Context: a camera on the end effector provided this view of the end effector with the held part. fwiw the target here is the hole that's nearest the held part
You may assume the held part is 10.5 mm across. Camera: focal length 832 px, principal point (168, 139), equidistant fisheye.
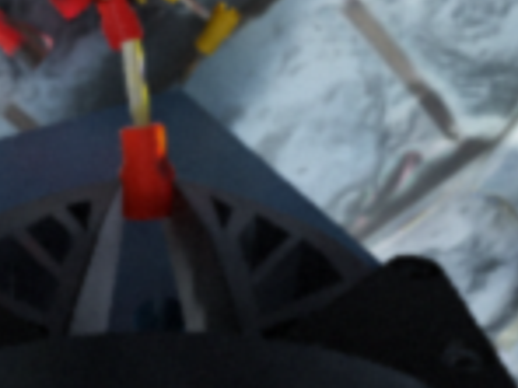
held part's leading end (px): (150, 214)
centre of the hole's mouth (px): (161, 316)
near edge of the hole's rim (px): (163, 336)
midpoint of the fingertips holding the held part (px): (146, 169)
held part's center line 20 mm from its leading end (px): (140, 107)
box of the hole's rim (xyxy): [132, 297, 190, 336]
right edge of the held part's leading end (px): (178, 211)
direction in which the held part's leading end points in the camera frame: [0.09, 0.99, 0.10]
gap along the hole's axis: 23.2 mm
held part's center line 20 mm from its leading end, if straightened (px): (140, 120)
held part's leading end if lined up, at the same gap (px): (151, 222)
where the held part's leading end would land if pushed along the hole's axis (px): (160, 307)
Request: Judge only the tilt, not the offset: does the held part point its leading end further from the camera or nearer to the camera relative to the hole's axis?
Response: nearer
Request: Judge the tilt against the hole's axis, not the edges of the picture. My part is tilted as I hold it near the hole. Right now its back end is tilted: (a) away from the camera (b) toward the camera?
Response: a
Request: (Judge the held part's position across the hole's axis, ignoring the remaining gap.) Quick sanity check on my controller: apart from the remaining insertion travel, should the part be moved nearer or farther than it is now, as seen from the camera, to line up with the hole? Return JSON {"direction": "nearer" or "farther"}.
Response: {"direction": "nearer"}
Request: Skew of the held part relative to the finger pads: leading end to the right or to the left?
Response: right
